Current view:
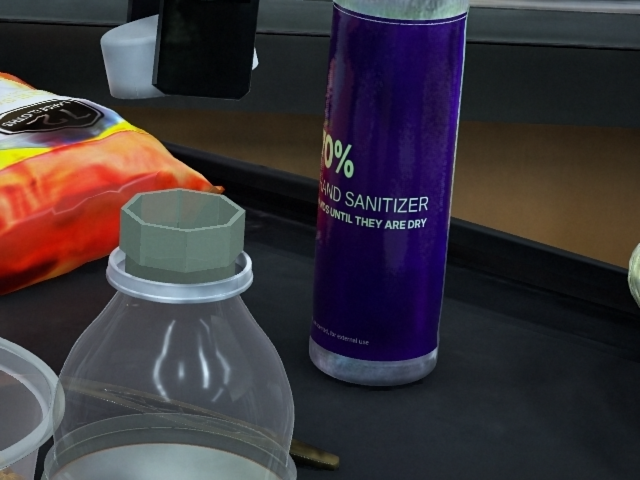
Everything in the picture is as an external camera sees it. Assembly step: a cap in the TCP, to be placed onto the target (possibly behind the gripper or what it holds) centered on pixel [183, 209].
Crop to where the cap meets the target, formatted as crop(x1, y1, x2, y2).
crop(30, 0, 320, 290)
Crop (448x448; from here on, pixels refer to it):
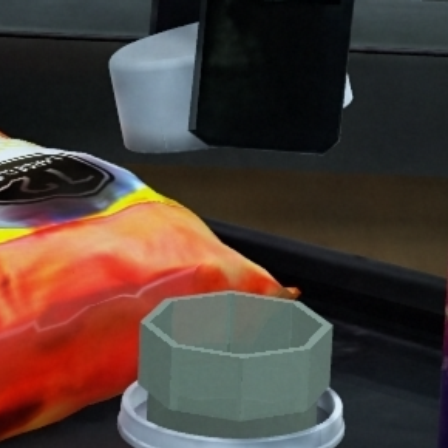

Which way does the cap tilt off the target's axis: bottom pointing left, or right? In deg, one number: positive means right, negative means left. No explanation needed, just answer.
15

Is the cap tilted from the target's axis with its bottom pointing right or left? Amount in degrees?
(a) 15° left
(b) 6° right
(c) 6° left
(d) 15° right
d

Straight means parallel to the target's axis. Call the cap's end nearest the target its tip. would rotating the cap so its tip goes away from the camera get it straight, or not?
yes

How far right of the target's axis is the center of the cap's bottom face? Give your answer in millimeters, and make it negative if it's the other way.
-1.1
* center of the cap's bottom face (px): (239, 123)
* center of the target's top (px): (237, 323)
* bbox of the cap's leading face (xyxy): [125, 91, 352, 155]
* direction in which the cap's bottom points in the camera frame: [0.20, 0.95, 0.25]
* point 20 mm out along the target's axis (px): (242, 197)
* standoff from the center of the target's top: 32.1 mm
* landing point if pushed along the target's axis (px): (230, 325)
